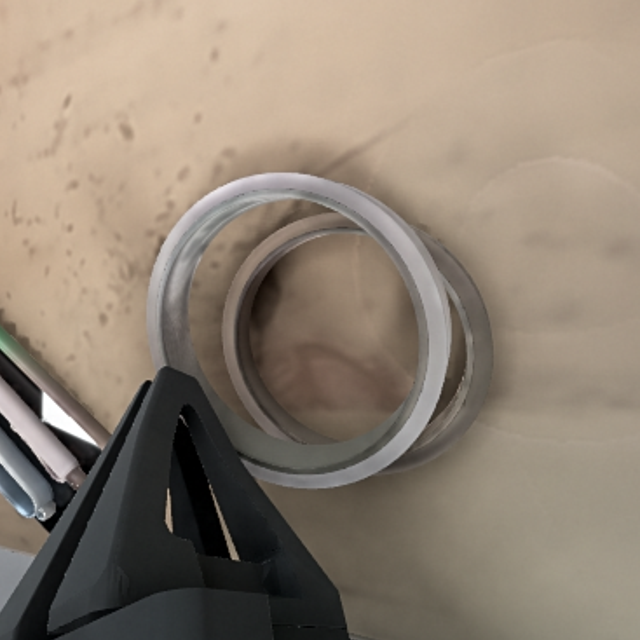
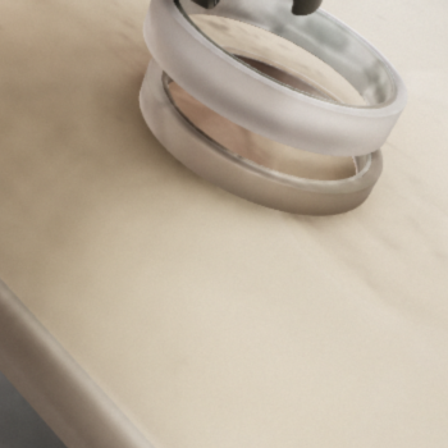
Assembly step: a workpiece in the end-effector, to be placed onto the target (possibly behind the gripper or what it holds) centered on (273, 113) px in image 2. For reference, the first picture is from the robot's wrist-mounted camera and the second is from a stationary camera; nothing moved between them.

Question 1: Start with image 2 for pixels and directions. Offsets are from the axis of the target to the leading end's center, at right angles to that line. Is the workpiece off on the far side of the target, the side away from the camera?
Yes
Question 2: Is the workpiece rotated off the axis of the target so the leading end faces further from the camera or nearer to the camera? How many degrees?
1 deg nearer
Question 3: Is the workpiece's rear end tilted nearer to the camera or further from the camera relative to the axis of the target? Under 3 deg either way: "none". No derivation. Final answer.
none
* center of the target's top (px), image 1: (338, 348)
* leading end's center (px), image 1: (292, 325)
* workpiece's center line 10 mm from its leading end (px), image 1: (280, 332)
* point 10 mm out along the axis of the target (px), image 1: (329, 357)
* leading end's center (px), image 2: (274, 76)
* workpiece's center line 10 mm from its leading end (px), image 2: (284, 52)
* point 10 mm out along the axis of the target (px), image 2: (284, 88)
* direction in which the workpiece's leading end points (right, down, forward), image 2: [-0.47, 0.71, 0.53]
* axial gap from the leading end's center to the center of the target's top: 6 mm
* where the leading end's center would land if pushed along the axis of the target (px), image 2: (268, 90)
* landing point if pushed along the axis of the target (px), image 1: (298, 322)
